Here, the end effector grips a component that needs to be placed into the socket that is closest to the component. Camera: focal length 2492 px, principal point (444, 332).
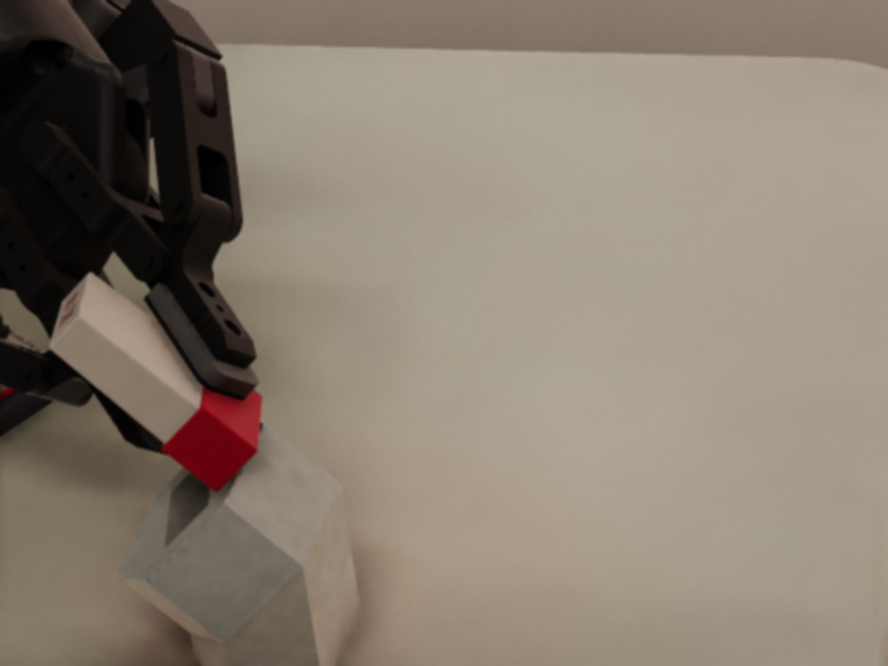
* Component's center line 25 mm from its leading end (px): (174, 391)

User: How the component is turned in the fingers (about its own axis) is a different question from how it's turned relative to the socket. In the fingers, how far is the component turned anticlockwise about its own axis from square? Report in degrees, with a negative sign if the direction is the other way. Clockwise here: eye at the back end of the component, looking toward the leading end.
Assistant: -1

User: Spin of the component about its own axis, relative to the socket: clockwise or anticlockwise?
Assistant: Clockwise

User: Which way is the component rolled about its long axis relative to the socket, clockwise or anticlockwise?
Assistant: Clockwise
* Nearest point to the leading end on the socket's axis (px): (185, 495)

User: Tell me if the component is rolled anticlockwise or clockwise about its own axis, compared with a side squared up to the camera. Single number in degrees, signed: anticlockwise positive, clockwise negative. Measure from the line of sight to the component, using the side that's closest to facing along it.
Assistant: -22
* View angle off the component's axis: 75°
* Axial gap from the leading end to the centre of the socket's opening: 0.14 cm
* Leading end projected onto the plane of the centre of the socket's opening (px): (244, 447)
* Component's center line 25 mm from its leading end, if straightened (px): (175, 390)
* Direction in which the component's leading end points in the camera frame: [0.74, 0.61, 0.29]
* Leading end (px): (240, 444)
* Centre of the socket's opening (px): (189, 498)

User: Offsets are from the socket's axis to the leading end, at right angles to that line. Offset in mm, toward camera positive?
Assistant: 11.8 mm

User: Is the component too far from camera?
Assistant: No
